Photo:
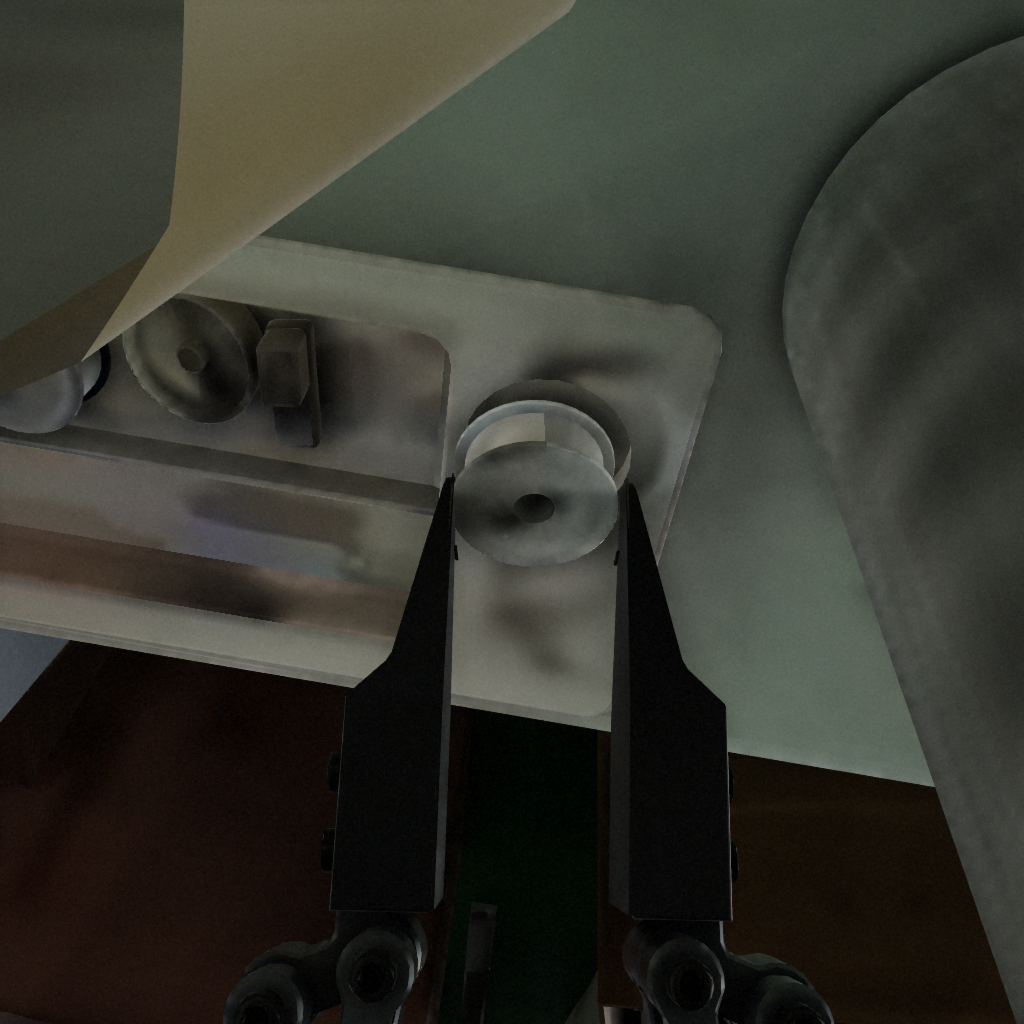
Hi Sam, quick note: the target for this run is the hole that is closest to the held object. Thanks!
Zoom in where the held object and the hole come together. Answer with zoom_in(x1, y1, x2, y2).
zoom_in(370, 300, 690, 620)
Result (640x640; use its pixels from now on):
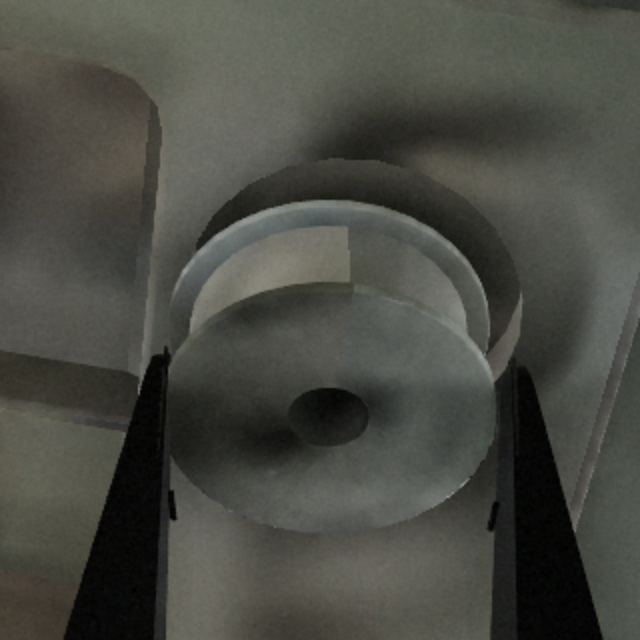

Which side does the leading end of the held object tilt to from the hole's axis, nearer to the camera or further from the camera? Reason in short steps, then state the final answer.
If it were straight, the held object would be seen about 35° from end-on
It's seen about 41° from end-on
Its back end leans 41 - 35 = 6° further from the camera, so its leading end points nearer to the camera
So: nearer

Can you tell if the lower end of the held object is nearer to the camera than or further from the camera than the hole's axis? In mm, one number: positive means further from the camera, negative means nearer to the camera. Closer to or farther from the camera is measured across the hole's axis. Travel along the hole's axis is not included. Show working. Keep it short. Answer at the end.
Leading end at (328, 327), hole at (351, 308)
Gap along the axis ≈ 3.6 mm
Pushed straight in, it lands at (332, 302)
Its miss has a component of 2.7 px nearer to the camera
Scale that way ≈ 10.22 px/mm
Offset = 2.7 / 10.22 = 0.3 mm
So: -0.3

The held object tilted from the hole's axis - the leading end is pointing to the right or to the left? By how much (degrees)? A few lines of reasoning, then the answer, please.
Leading end at (328, 327)
10 mm back along its center line: (328, 413)
If it were straight, that would be at (316, 401)
The difference has a component of 13.9 px to the right
At about 13.23 px/mm, that's 13.9 / 13.23 = 1.1 mm
Its back end leans asin(1.1 / 10) = 6° that way, so its leading end points to the left
So: left, 6 deg
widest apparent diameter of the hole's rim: 340 px
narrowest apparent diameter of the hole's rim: 282 px
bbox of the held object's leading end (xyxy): [168, 198, 487, 441]
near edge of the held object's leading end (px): (349, 198)
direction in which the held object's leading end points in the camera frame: [0.02, -0.69, 0.72]
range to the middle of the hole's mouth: 14.6 cm
